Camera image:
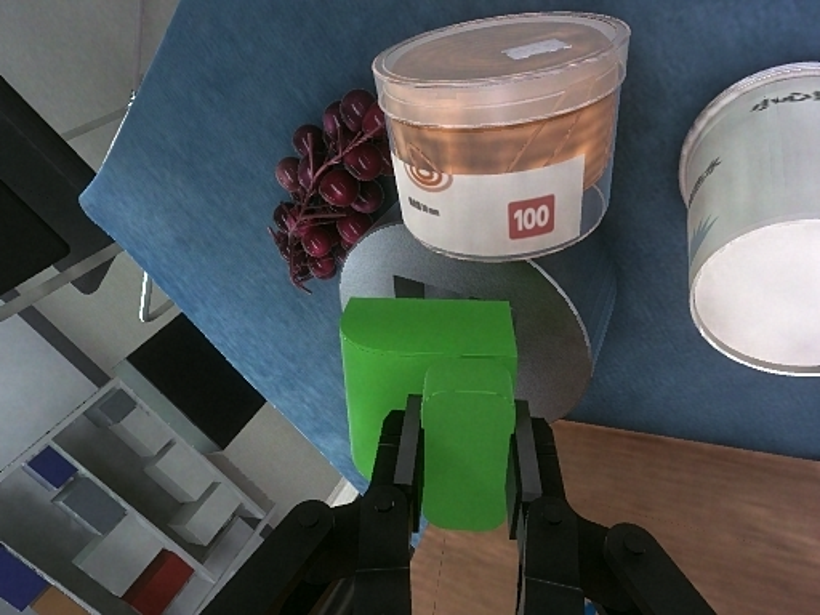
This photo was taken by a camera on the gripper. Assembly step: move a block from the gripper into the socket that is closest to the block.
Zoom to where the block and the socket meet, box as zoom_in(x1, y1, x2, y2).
zoom_in(240, 90, 700, 550)
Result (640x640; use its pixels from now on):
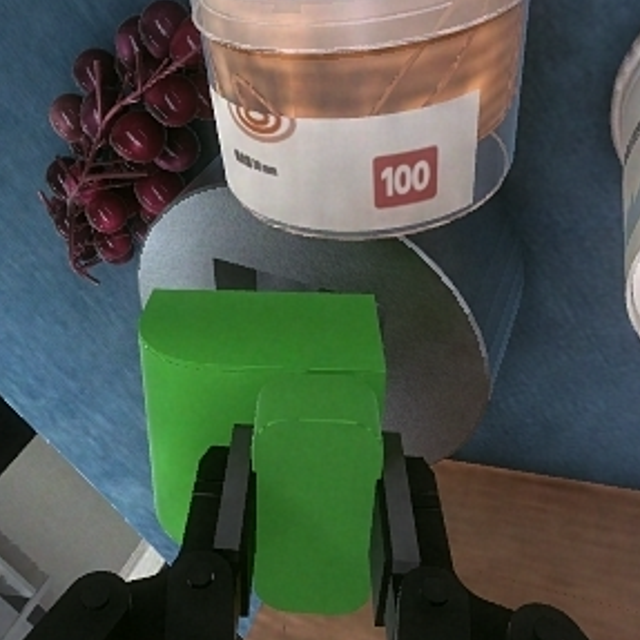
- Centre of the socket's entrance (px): (294, 347)
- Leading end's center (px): (262, 383)
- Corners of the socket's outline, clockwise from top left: (212, 257), (387, 306), (371, 431), (223, 379)
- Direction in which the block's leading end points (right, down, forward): [0.10, -0.46, 0.88]
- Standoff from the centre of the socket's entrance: 40.4 mm
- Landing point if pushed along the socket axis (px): (314, 300)
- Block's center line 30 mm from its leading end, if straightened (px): (213, 459)
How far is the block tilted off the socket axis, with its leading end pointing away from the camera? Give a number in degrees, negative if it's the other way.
22
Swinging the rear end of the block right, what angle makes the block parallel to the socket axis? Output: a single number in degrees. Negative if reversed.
-14
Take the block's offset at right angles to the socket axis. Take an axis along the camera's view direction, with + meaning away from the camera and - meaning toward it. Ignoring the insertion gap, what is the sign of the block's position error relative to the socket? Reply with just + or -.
-
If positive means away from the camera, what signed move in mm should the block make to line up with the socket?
+25.5 mm
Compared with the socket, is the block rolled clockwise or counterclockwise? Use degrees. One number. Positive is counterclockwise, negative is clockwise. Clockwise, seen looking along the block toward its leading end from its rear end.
2
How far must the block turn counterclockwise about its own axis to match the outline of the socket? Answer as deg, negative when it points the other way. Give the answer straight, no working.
-2
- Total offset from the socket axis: 25.7 mm
